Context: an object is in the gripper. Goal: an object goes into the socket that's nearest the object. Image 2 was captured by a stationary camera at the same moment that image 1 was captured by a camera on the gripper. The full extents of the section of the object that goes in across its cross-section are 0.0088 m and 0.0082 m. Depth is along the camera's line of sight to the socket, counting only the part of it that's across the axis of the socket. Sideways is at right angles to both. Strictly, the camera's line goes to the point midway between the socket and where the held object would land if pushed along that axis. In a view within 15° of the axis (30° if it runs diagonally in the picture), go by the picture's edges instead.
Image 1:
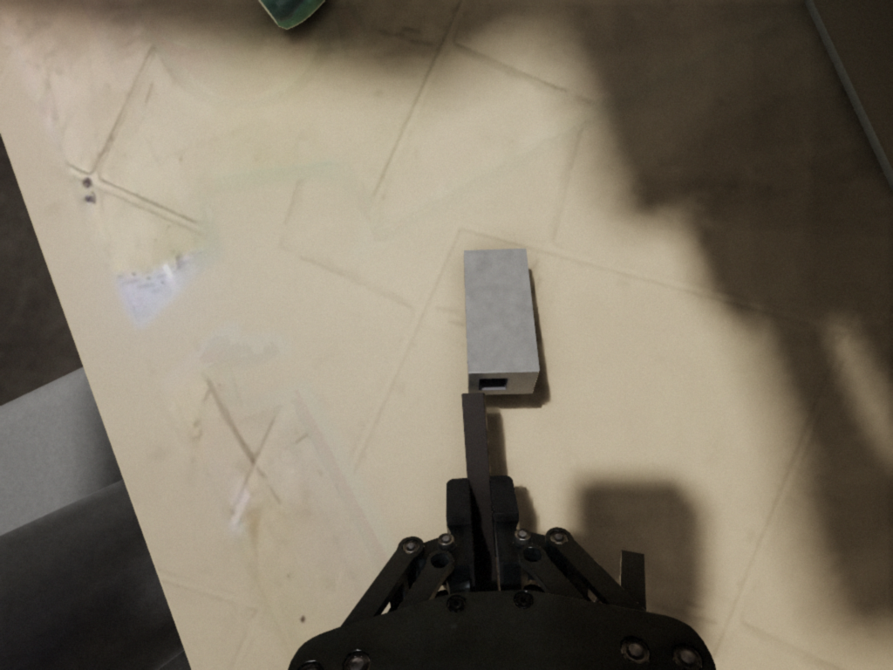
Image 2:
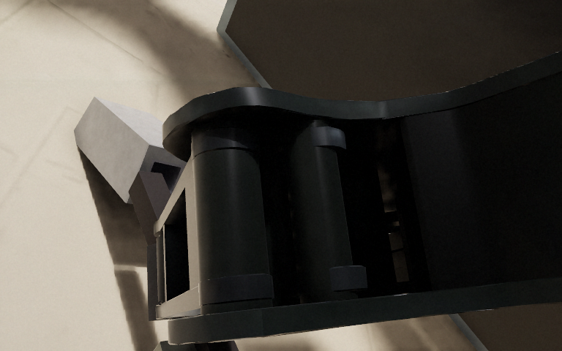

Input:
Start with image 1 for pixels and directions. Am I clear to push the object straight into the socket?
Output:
Not yet. Swing the object's back end 21 deg towards the camera, pivoting on its leading end. Roll it 6 deg clockwise, as seen from its back end. Move the object 7.0 mm right and 0.6 mm towards the camera. Then push it straight in.
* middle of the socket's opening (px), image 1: (492, 384)
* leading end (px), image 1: (473, 393)
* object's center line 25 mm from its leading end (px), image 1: (477, 465)
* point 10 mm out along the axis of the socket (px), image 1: (494, 411)
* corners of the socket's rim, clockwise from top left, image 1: (479, 379), (507, 378), (505, 389), (478, 390)
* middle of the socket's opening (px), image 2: (162, 179)
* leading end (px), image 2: (144, 181)
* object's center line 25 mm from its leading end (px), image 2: (169, 246)
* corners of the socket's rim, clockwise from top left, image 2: (154, 161), (181, 167), (169, 196), (142, 191)
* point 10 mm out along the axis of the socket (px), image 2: (176, 192)
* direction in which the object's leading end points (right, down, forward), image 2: [-0.43, -0.70, 0.57]
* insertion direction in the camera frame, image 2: [-0.60, -0.40, 0.70]
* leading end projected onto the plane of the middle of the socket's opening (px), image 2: (141, 178)
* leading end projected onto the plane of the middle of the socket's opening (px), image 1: (473, 386)
